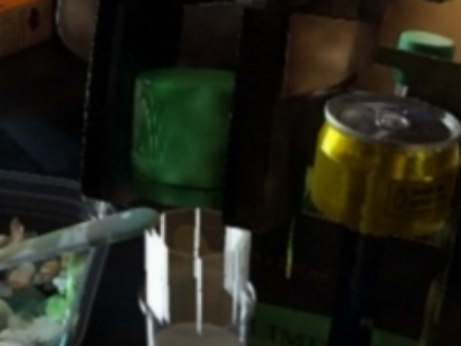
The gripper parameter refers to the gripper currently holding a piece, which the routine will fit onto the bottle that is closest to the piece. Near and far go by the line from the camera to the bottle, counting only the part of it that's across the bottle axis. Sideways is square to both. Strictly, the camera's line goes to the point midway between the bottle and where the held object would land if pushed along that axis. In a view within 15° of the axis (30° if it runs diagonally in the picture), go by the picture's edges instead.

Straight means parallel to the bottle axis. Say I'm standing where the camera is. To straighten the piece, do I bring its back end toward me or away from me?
Toward

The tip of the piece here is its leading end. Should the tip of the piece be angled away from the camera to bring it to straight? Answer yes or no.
yes

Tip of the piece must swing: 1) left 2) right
1

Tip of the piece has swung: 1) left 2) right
2

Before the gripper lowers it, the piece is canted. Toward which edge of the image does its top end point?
Left
